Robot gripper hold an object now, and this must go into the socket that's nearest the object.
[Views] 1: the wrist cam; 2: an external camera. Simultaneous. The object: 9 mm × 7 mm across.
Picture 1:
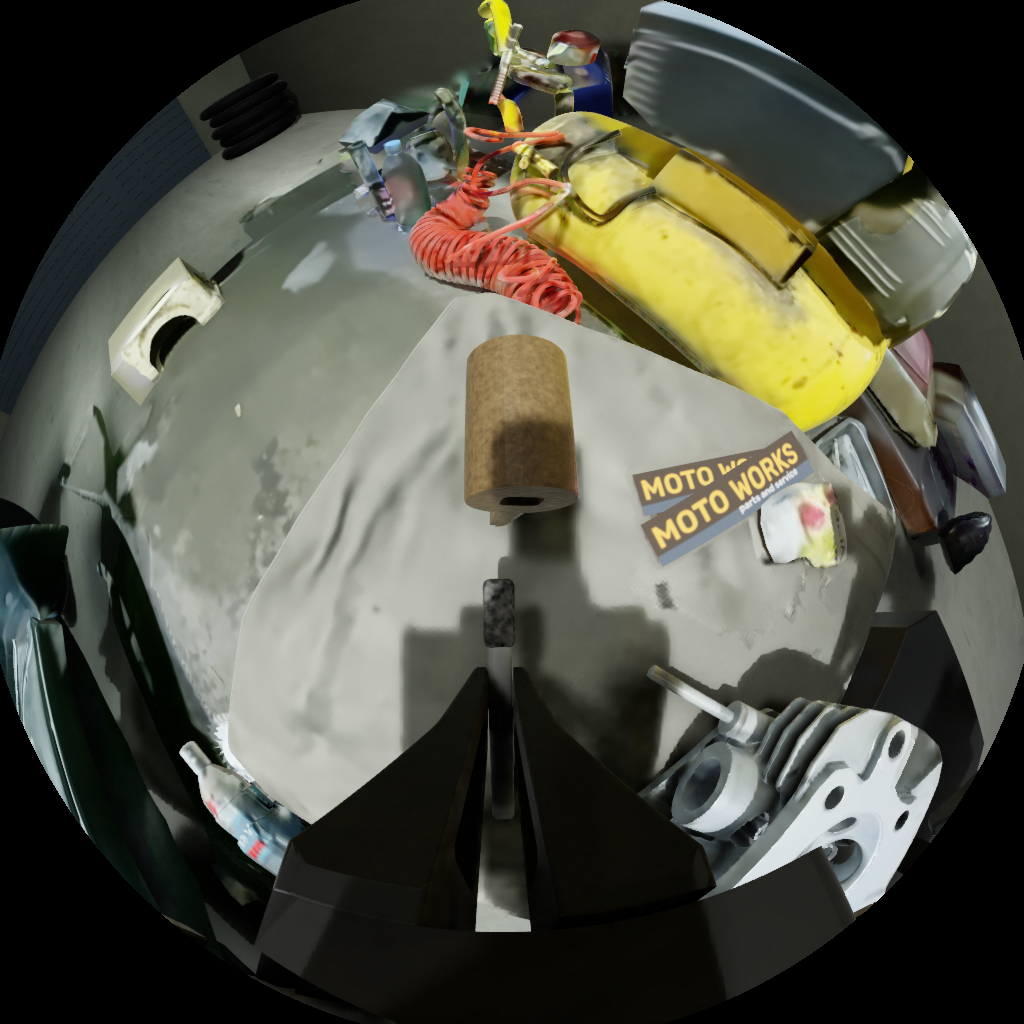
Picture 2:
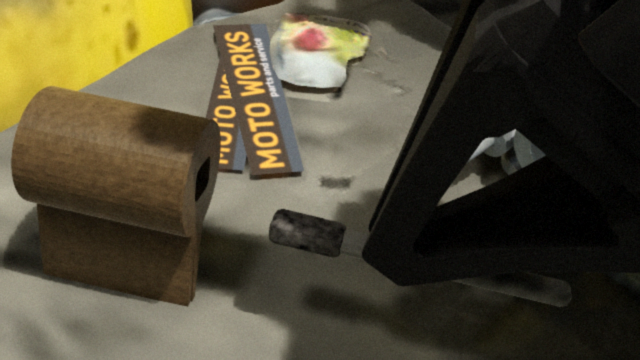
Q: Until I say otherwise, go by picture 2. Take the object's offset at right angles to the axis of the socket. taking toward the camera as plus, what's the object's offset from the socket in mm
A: +2.5 mm
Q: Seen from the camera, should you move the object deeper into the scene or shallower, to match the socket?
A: Deeper
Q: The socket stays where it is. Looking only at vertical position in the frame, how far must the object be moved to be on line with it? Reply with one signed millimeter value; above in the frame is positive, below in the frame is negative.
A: +8.0 mm
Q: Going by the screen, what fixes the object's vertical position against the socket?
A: Bring it higher
